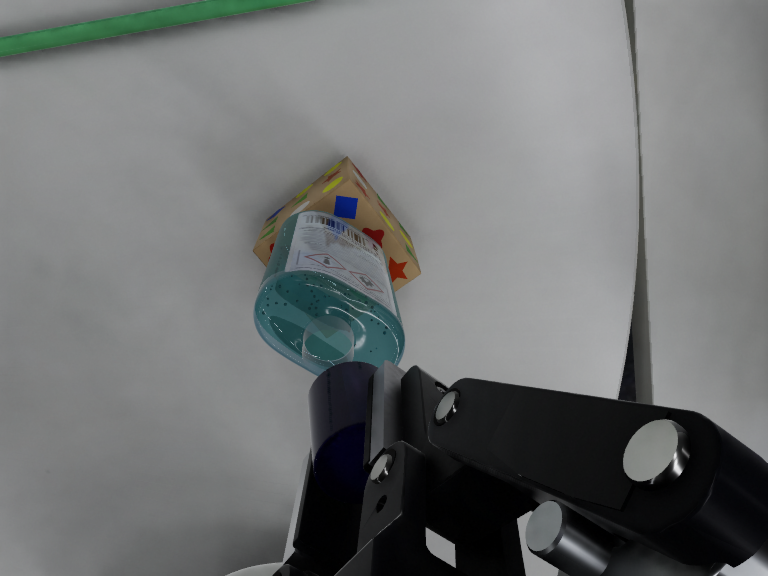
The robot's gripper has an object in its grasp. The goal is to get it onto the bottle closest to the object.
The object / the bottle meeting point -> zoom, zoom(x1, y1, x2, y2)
zoom(240, 280, 460, 500)
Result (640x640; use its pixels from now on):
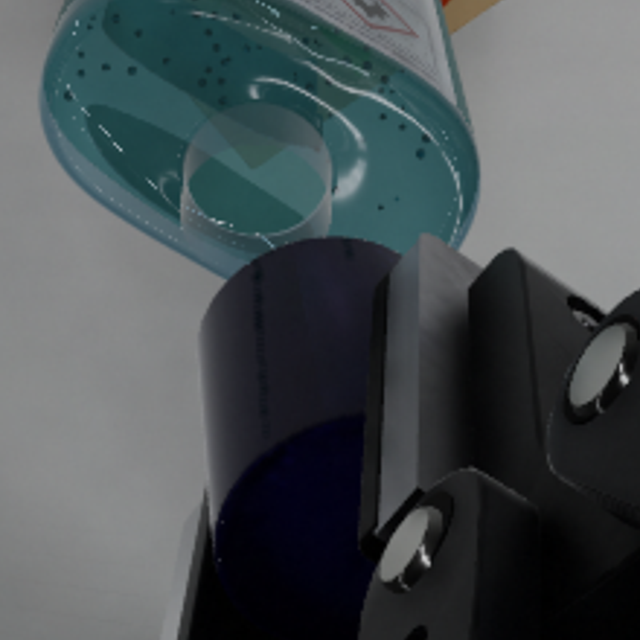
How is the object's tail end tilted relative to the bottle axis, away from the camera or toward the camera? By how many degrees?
5 degrees away
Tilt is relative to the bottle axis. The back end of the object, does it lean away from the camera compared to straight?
Yes
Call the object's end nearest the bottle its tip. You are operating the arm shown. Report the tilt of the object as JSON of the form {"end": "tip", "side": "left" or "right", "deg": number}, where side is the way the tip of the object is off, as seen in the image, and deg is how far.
{"end": "tip", "side": "left", "deg": 6}
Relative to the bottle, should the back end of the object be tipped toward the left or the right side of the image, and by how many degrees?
Toward the left side, 6 degrees
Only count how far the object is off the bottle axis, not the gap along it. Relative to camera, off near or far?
Far
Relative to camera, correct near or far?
Near
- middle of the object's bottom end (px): (323, 342)
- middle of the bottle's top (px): (255, 173)
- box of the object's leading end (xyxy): [197, 234, 446, 444]
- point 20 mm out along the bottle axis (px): (252, 262)
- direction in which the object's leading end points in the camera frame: [-0.16, -0.42, 0.89]
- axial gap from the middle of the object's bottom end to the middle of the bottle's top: 32 mm
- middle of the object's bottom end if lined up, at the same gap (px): (249, 327)
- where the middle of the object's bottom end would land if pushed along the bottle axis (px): (317, 186)
